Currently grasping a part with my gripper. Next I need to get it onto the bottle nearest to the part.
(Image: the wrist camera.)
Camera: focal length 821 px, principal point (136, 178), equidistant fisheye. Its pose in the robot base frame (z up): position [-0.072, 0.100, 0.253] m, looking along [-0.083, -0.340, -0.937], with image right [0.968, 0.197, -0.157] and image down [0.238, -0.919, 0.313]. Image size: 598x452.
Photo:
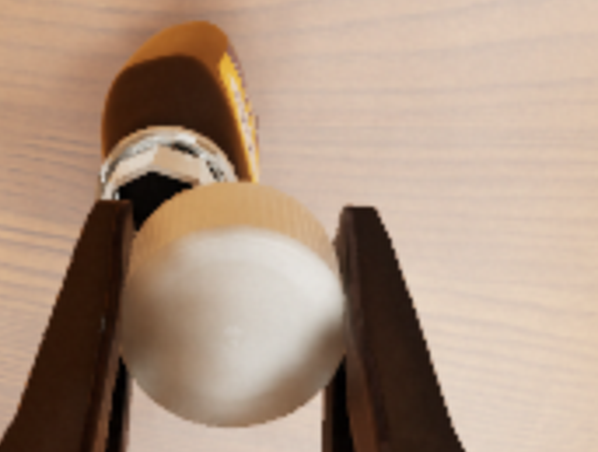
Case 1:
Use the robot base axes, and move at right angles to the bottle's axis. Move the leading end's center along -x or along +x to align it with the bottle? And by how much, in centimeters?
1.39 cm -x
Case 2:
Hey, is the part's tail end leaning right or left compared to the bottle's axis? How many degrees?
3° right
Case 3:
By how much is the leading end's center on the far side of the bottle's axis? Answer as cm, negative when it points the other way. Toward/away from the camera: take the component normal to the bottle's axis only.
-1.14
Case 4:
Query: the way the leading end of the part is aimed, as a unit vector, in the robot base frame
[-0.06, -0.01, -1.00]
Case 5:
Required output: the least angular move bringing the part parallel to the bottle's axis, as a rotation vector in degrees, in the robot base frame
[1, -3, 0]
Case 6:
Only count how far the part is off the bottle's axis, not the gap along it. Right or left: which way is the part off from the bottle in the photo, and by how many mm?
Right, 13.9 mm
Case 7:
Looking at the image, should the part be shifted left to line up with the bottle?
Yes
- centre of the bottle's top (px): (157, 224)
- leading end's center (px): (231, 281)
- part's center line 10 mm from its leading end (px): (232, 315)
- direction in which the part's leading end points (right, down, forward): [0.10, -0.32, 0.94]
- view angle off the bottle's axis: 23°
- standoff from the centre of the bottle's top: 4.06 cm
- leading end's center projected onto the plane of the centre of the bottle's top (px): (242, 187)
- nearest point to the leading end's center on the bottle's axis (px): (119, 326)
